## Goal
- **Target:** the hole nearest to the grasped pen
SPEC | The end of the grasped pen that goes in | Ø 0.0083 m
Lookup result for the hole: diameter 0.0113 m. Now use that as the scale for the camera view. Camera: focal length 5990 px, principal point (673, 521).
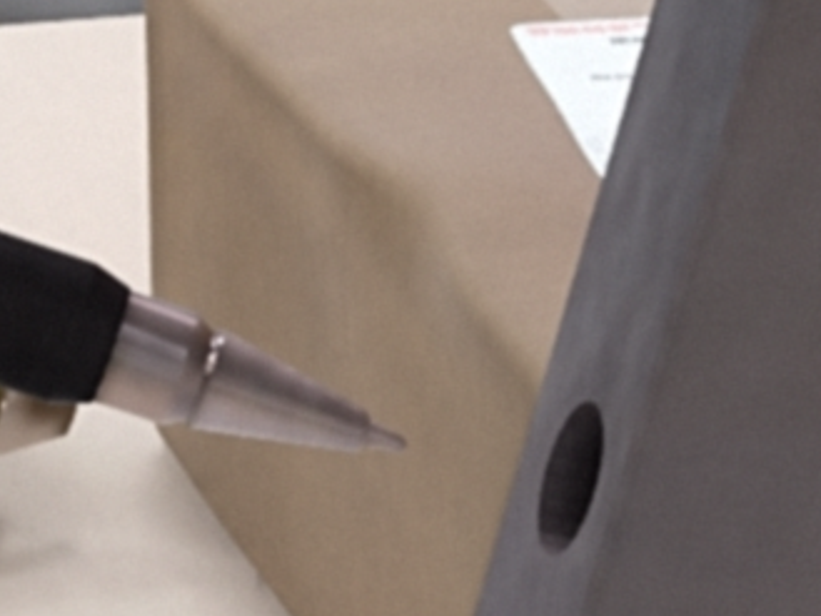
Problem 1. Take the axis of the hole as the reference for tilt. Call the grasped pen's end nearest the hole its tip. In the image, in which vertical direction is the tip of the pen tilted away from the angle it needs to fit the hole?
Down
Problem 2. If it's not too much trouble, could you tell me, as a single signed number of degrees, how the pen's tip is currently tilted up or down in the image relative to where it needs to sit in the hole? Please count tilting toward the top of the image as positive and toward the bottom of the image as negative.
-4.4°
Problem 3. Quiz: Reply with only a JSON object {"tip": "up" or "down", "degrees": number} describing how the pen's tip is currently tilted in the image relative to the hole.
{"tip": "down", "degrees": 4.4}
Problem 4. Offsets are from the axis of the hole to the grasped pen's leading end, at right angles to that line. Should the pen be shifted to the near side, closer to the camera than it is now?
Yes
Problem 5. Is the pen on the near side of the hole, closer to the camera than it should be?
No
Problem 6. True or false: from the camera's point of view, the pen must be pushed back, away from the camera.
False
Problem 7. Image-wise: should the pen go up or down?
Up
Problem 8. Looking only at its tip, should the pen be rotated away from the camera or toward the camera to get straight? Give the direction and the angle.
Away from the camera, 12.4°
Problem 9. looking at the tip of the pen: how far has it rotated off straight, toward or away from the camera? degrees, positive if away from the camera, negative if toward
-12.4°
